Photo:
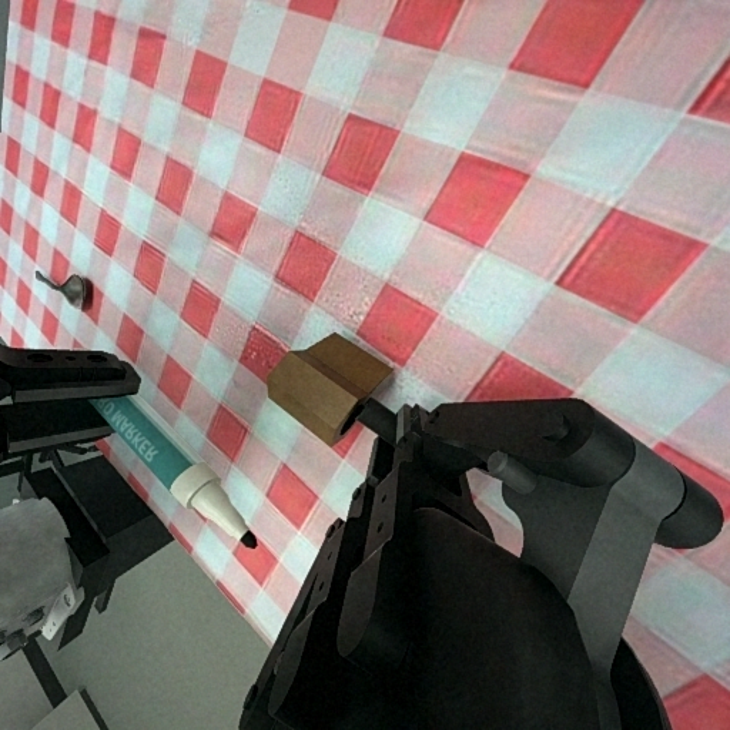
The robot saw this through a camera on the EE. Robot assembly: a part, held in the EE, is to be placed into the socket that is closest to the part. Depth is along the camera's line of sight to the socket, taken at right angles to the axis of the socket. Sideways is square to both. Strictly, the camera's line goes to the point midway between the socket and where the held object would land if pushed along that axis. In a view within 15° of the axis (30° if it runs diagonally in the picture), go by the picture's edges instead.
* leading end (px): [363, 407]
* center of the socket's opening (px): [351, 419]
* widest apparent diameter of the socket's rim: 38 px
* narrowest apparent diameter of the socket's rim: 8 px
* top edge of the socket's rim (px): [362, 404]
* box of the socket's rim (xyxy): [340, 404, 363, 435]
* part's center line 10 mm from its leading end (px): [378, 418]
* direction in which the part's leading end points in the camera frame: [-0.82, -0.58, 0.01]
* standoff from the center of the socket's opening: 2.5 mm
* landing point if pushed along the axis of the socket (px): [359, 405]

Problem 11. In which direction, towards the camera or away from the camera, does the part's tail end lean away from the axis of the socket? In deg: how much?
16° away

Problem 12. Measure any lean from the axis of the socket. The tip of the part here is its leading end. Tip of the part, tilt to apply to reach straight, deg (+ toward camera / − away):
-16°

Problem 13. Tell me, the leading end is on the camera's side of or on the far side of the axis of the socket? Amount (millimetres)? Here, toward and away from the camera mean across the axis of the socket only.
Unclear from this view: probably between 16.0 mm to the camera's side and 1.0 mm to the camera's side. I'd look again from closer, or from another side.

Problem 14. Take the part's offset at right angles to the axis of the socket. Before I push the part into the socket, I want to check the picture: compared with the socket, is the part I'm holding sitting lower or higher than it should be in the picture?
higher

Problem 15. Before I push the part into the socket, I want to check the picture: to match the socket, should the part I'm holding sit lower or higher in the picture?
lower
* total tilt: 16°
